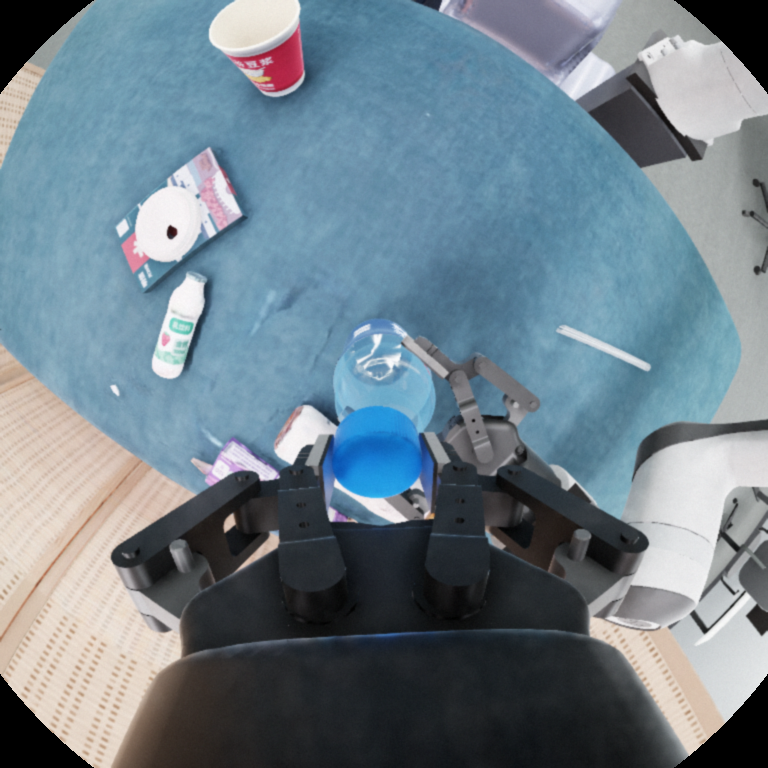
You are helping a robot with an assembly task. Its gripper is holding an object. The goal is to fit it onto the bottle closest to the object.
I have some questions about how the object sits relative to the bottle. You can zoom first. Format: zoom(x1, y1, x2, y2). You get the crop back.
zoom(290, 370, 460, 540)
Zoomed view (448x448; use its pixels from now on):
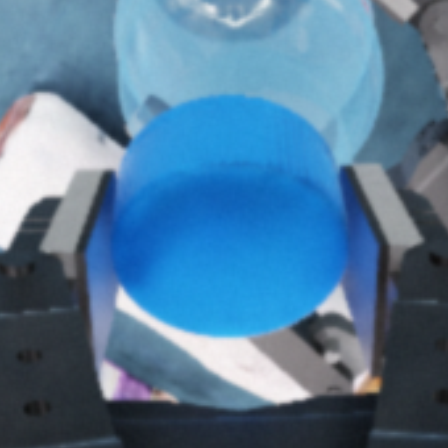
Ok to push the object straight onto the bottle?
Not yet. Swing the object's tail end 9° toward the camera, pivoting on its leading end. Shift the object 7 mm right. Then guide it straight on.
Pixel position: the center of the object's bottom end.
(228, 187)
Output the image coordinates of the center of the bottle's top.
(265, 172)
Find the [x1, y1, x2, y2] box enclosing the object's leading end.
[117, 94, 338, 268]
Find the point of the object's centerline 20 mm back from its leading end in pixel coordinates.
(230, 260)
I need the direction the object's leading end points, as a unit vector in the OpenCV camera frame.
[-0.04, -0.47, 0.88]
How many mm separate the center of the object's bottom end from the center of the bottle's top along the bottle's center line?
6 mm
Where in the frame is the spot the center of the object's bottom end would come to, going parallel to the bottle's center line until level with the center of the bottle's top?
(227, 173)
